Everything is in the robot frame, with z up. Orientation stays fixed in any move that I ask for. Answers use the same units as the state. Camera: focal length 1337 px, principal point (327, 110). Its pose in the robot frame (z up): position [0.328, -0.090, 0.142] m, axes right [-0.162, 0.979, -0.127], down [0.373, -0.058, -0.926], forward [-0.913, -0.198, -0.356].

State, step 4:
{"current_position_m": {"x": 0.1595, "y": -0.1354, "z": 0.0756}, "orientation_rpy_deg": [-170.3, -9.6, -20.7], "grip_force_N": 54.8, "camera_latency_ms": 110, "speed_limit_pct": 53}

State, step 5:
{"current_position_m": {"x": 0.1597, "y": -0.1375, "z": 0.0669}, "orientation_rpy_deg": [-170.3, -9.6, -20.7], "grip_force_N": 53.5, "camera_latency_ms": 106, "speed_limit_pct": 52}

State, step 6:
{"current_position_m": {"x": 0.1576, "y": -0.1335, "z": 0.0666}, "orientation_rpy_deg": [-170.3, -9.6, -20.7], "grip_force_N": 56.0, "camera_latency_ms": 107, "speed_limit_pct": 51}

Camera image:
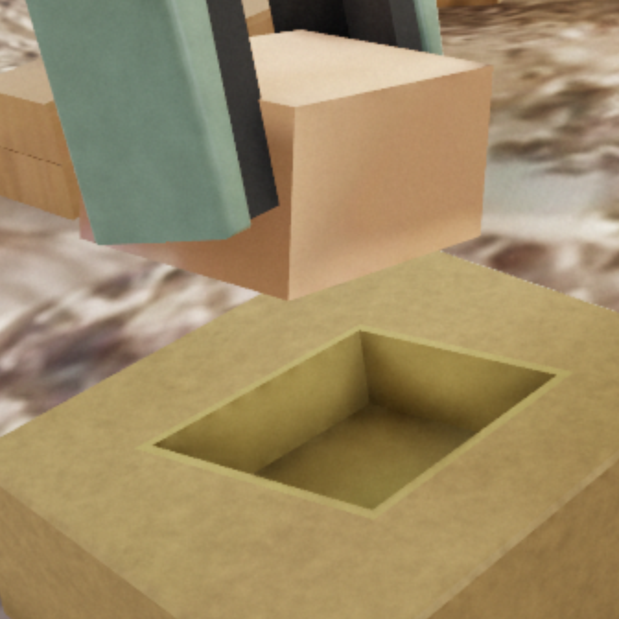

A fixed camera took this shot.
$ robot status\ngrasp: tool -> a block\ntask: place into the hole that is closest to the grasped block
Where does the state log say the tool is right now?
{"x": 0.1576, "y": -0.1335, "z": 0.0666}

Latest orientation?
[-170.3, -9.6, -20.7]

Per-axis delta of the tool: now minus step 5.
{"x": -0.0021, "y": 0.0040, "z": -0.0003}

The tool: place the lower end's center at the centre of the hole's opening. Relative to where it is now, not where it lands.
{"x": 0.0007, "y": 0.0072, "z": -0.0292}

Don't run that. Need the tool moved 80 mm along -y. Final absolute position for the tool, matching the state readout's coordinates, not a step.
{"x": 0.1576, "y": -0.2135, "z": 0.0666}
